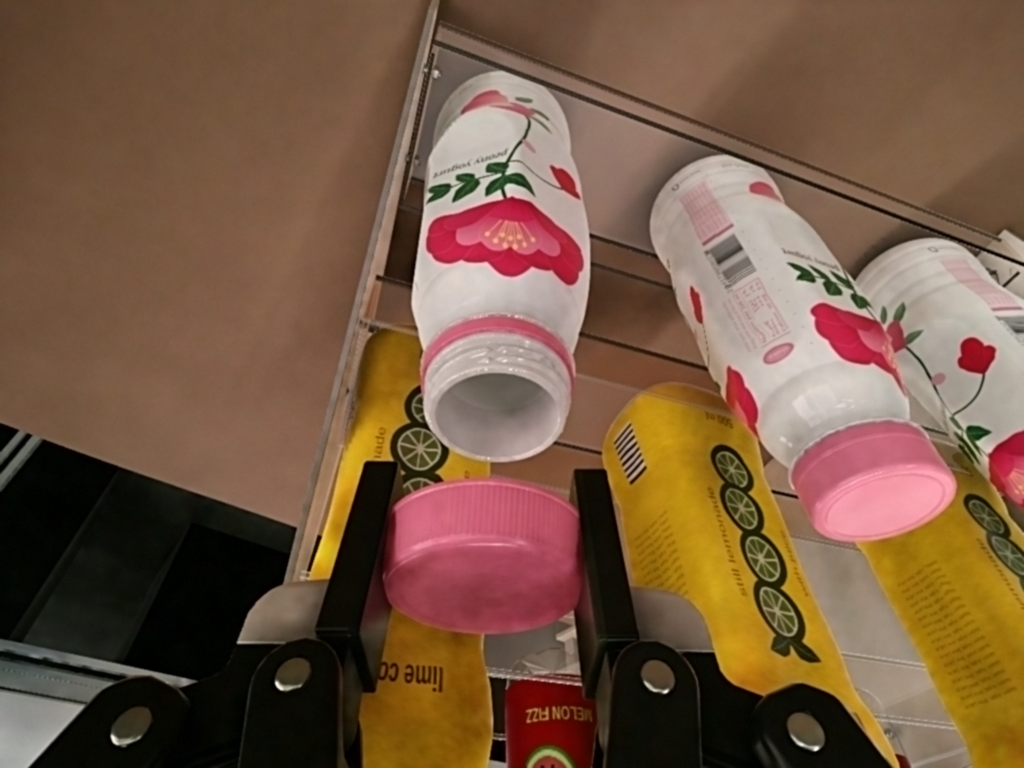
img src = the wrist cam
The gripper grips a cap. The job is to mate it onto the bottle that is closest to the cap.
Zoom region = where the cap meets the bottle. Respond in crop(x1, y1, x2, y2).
crop(310, 330, 700, 720)
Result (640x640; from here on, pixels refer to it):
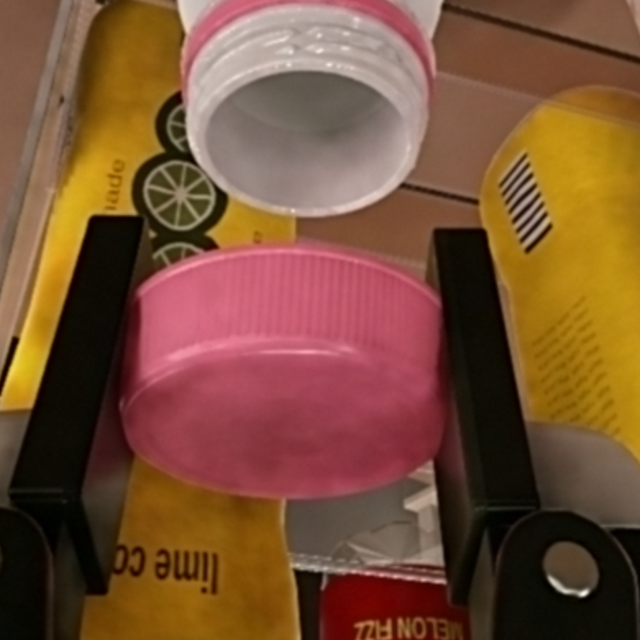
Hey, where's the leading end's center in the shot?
(288, 340)
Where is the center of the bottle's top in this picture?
(307, 146)
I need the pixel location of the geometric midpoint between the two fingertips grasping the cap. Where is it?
(292, 261)
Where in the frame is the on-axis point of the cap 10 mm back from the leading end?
(285, 418)
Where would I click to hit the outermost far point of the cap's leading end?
(287, 417)
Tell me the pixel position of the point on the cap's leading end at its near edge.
(290, 241)
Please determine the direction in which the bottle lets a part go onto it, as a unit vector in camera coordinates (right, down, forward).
[-0.01, -0.68, 0.73]
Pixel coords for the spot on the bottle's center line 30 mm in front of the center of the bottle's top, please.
(304, 317)
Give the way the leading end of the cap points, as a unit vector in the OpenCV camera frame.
[0.00, -0.70, 0.72]
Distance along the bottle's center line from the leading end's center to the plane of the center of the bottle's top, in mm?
33.8 mm
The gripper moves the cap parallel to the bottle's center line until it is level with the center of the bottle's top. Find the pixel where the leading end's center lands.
(294, 143)
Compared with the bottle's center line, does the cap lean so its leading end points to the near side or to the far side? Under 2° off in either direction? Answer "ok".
ok
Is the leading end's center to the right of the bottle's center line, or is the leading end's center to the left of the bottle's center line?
Left
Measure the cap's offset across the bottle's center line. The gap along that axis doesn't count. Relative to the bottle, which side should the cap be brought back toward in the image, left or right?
Right
